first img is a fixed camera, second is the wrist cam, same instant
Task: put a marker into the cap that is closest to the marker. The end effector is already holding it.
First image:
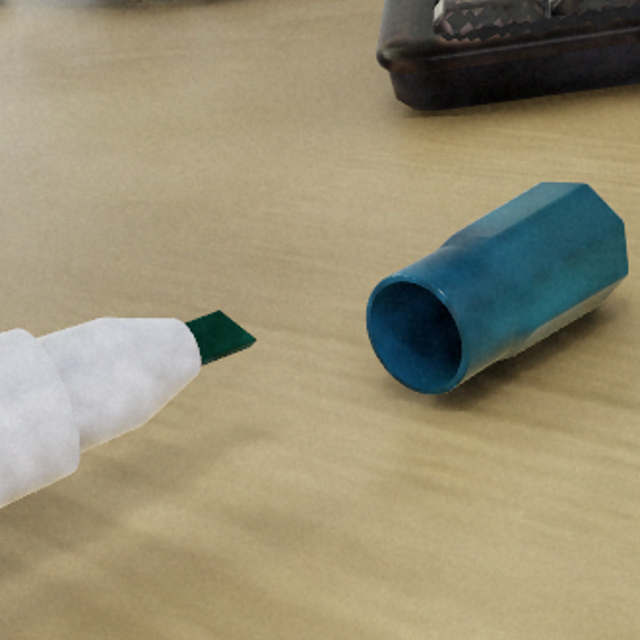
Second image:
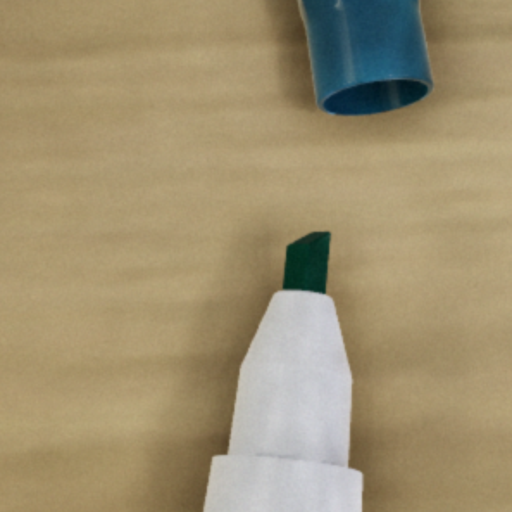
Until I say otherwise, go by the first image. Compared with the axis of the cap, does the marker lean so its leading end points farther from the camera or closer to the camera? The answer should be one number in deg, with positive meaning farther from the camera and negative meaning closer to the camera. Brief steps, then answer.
Leading end at (247, 332)
20 mm back along its center line: (85, 394)
If it were straight, that would be at (111, 404)
The difference has a component of 22.6 px farther from the camera
At about 5.47 px/mm, that's 22.6 / 5.47 = 4.1 mm
Its rear end leans asin(4.1 / 20) = 12° that way, so its leading end points closer to the camera
So: -12

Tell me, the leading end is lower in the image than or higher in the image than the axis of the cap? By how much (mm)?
higher, 9.3 mm

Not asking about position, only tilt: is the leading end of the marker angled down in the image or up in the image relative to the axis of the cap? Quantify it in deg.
down, 6 deg

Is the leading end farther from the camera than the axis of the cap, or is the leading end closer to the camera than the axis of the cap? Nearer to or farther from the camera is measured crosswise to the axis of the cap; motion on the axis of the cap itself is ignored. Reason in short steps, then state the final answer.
The first image: leading end at (247, 332), cap at (414, 335)
The second image: leading end at (314, 228), cap at (375, 97)
Let g be the gap along the axis, d the offset away from the first image's camera, and s the offset downward in the first image
s ≈ -9.3 mm
In the first image it looks 15.4 mm out along the axis: 0.71 g + 0.71 d + 0.03 s = 15.4
In the second image it looks -9.3 mm across the axis (right is positive): -0.94 d + 0.34 s = -9.3
Solving: g = 15.6 mm, d = 6.5 mm
So: farther

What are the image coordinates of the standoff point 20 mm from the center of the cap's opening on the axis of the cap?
(297, 405)

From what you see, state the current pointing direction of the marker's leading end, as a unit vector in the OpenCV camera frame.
[0.81, -0.33, 0.47]

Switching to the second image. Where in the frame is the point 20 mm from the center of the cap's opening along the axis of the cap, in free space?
(403, 265)

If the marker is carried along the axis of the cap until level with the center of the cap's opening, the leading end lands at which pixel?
(295, 94)

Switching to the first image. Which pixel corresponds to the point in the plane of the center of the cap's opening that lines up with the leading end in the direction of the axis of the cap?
(340, 284)

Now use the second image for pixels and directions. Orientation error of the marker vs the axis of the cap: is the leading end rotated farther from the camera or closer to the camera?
farther

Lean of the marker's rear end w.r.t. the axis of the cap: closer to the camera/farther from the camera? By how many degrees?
closer, 2 deg
